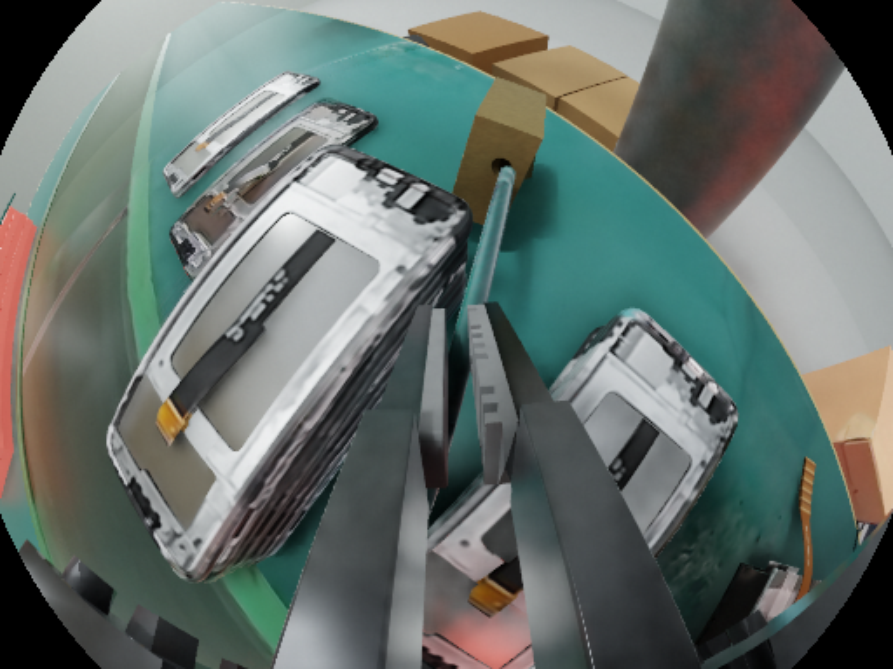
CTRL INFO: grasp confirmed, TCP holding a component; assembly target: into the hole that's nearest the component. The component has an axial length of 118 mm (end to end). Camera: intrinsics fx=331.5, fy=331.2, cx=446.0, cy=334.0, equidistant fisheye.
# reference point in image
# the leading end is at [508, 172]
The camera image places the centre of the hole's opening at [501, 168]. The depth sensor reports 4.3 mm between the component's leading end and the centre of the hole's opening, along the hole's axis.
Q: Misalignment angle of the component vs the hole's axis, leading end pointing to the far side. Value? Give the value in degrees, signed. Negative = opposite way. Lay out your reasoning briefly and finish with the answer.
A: Leading end at [508, 172]
50 mm back along its center line: [479, 288]
If it were straight, that would be at [482, 276]
The difference has a component of 13.2 px to the far side
At about 2.42 px/mm, that's 13.2 / 2.42 = 5.5 mm
Its tail end leans asin(5.5 / 50) = 6° that way, so its leading end points to the near side
Answer: -6
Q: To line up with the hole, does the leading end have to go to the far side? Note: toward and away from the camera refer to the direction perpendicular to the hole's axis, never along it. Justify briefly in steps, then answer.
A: Leading end at [508, 172], hole at [501, 168]
Gap along the axis ≈ 4.3 mm
Pushed straight in, it lands at [509, 166]
Its miss has a component of 3.7 px to the near side
Scale that way ≈ 2.26 px/mm
Offset = 3.7 / 2.26 = 1.6 mm
Answer: Yes
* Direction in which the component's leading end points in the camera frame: [0.26, -0.89, 0.37]
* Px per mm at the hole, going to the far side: 2.2
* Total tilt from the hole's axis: 6 degrees
